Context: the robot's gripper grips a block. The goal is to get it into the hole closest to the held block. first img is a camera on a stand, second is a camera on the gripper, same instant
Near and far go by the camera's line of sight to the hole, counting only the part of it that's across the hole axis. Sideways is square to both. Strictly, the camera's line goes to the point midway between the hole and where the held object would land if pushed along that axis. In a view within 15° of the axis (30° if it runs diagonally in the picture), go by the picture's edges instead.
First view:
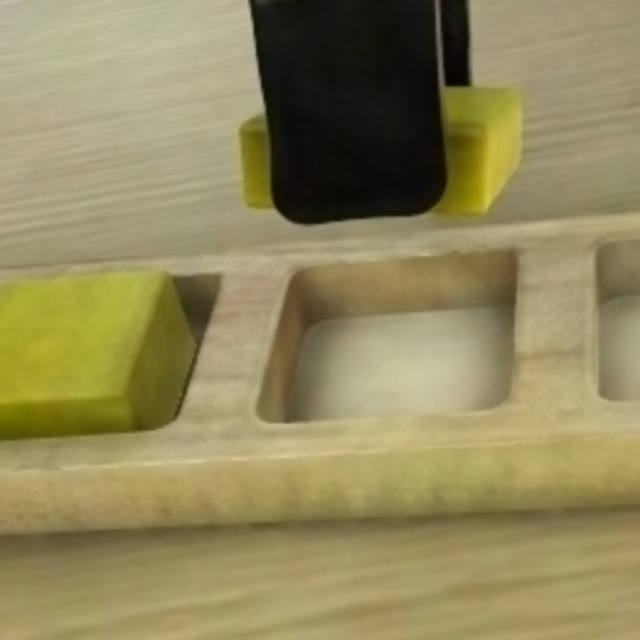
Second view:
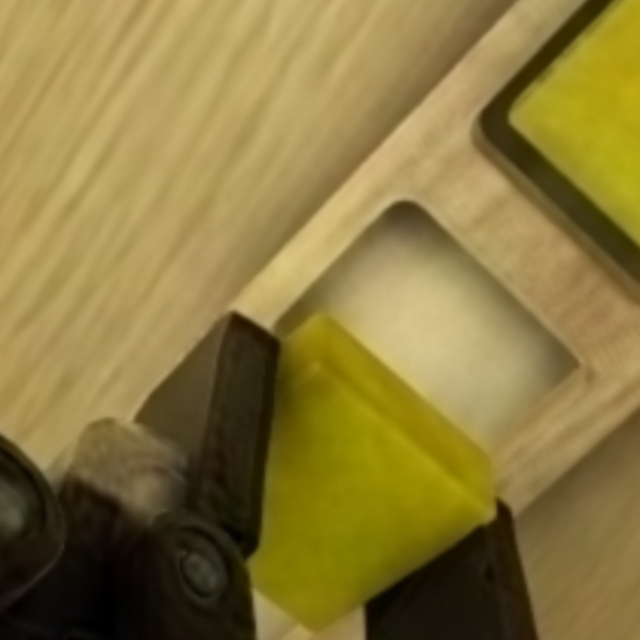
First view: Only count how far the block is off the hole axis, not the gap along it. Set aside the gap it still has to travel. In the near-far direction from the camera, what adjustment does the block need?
Move it farther from the camera.

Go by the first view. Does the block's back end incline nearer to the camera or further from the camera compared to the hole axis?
further

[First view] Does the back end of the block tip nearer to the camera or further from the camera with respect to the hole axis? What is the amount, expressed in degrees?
18.1 deg further

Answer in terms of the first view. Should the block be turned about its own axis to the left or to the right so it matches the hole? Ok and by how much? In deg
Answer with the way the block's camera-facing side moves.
5.6 deg right

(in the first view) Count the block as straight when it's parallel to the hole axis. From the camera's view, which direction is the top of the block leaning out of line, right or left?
Right

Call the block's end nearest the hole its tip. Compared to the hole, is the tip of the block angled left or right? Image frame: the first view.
Left.

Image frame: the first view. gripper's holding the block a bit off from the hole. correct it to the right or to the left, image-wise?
to the left

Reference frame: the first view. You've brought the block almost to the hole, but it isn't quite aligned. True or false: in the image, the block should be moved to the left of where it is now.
True
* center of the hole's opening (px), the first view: (391, 331)
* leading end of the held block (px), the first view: (390, 186)
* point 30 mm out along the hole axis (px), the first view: (354, 162)
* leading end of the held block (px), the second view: (320, 446)
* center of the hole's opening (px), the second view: (412, 367)
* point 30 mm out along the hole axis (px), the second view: (374, 452)
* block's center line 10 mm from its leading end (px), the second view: (316, 505)
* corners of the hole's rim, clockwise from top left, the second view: (404, 189), (599, 378), (419, 539), (240, 356)
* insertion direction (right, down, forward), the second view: [0.24, -0.11, 0.96]
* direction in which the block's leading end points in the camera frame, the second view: [0.06, -0.41, 0.91]
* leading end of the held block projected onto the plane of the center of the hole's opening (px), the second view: (365, 366)
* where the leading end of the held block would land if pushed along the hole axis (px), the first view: (422, 349)

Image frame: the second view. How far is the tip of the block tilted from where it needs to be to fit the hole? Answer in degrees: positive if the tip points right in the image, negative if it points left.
-16.8°

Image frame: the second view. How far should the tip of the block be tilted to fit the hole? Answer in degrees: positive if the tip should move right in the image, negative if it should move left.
+16.8°
